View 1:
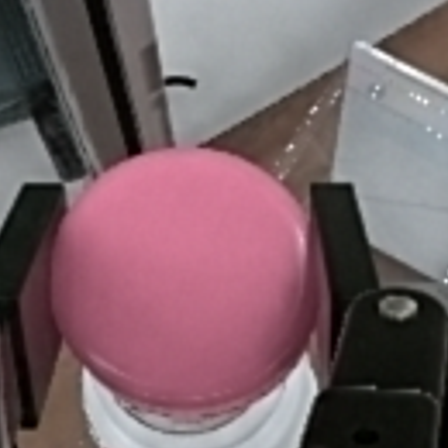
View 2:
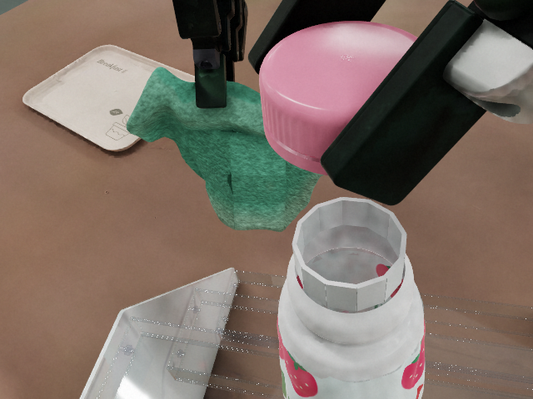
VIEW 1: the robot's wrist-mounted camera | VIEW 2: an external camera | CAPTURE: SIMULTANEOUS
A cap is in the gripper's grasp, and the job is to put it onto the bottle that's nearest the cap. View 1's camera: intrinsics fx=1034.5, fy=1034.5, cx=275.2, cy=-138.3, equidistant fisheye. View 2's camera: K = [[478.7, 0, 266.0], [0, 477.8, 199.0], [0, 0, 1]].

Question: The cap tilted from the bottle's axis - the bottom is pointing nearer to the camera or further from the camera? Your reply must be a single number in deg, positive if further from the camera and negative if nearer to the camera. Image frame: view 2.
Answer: -2
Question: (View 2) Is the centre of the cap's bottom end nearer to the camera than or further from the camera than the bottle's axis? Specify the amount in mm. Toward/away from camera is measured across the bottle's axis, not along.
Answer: 5 mm further
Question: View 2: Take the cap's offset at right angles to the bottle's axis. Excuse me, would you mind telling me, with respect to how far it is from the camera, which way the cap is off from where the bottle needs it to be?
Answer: Too far from the camera
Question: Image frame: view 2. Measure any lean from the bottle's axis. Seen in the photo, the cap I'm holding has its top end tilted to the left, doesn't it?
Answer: No
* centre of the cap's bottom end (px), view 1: [190, 294]
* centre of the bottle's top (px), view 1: [179, 339]
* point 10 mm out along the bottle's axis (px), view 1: [175, 328]
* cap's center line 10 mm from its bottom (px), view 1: [186, 280]
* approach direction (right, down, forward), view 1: [-0.01, 0.62, 0.78]
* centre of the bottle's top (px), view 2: [348, 239]
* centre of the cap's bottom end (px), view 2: [345, 119]
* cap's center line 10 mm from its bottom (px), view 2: [346, 84]
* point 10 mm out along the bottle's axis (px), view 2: [348, 218]
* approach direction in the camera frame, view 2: [0.13, 0.66, 0.74]
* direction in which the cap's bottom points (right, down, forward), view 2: [0.09, 0.68, 0.73]
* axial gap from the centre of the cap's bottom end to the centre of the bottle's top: 42 mm
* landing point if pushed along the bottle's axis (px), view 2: [346, 225]
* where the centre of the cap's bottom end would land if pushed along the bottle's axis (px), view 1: [205, 348]
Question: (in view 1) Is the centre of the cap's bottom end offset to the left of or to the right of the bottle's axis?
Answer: right
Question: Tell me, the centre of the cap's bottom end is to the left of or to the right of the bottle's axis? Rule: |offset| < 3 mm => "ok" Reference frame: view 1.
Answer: right
